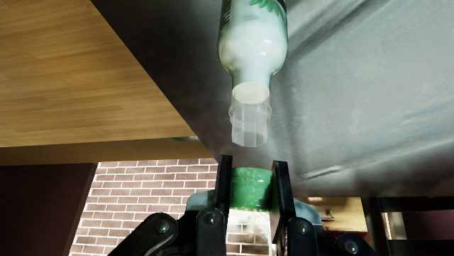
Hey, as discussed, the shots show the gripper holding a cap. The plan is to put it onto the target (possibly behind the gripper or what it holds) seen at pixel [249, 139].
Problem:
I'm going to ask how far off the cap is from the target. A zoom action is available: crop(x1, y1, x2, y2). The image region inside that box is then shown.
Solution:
crop(170, 90, 320, 240)
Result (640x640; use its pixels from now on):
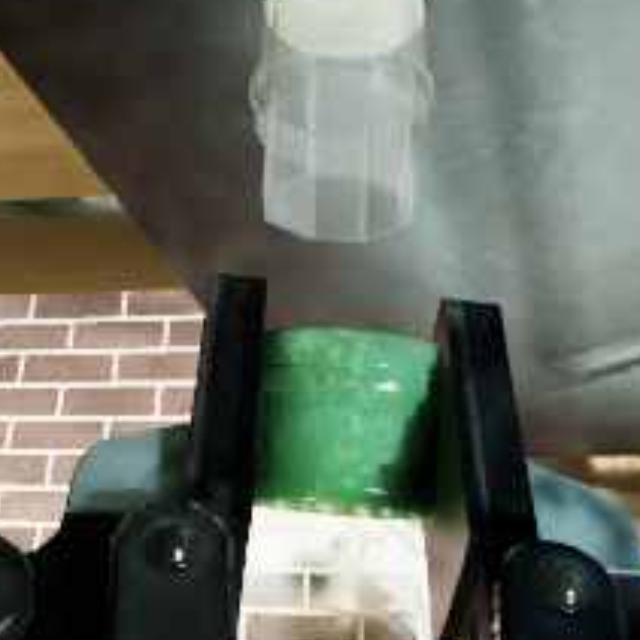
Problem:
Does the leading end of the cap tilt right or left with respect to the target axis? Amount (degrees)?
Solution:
Right, 1°
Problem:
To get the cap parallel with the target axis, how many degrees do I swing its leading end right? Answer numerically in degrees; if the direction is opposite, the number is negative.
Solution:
-1
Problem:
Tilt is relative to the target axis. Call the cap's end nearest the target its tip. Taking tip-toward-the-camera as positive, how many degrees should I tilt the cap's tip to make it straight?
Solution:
-10 degrees
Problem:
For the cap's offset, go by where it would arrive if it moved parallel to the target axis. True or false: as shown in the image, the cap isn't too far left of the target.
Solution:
True
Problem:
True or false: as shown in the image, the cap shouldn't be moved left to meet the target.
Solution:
False
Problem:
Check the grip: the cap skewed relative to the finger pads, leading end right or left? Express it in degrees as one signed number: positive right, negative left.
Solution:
-1
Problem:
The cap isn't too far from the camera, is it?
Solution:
Yes, it is.
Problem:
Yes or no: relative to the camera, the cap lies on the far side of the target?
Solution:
Yes
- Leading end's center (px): [345, 347]
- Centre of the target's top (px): [337, 209]
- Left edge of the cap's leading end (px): [245, 340]
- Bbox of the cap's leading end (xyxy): [246, 326, 446, 366]
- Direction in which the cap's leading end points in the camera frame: [0.08, -0.94, 0.32]
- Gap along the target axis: 18 mm
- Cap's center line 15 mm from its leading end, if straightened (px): [342, 466]
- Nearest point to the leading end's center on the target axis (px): [332, 340]
